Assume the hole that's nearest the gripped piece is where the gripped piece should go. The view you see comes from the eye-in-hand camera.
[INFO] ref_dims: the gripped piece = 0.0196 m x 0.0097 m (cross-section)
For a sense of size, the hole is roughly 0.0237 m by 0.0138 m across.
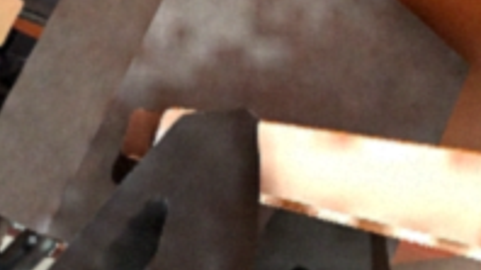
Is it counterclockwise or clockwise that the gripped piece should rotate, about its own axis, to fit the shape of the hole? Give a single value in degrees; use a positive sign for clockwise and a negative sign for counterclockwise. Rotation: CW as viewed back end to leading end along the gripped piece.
10

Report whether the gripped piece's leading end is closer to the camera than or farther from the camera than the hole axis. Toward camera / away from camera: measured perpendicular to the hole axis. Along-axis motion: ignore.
Closer

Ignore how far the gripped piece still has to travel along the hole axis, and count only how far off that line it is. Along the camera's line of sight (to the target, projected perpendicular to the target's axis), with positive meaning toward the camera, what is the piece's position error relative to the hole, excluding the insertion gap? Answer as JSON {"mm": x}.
{"mm": 5.5}
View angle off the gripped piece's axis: 34 degrees

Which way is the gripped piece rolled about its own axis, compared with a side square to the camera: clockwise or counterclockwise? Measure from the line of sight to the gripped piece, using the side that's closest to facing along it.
Clockwise
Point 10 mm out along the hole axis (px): (211, 180)
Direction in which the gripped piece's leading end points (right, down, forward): [-0.63, -0.09, 0.77]
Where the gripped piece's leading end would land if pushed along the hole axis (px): (157, 142)
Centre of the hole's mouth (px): (178, 171)
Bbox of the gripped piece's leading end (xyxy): [117, 111, 218, 184]
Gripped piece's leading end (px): (169, 145)
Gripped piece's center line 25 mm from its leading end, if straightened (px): (262, 164)

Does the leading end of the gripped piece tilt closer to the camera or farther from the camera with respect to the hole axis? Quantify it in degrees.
1 degree closer

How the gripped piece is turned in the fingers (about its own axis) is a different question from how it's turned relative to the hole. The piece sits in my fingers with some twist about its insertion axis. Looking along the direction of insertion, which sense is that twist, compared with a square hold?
Counterclockwise

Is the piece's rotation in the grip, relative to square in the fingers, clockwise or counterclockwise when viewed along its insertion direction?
Counterclockwise
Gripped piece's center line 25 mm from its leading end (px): (265, 165)
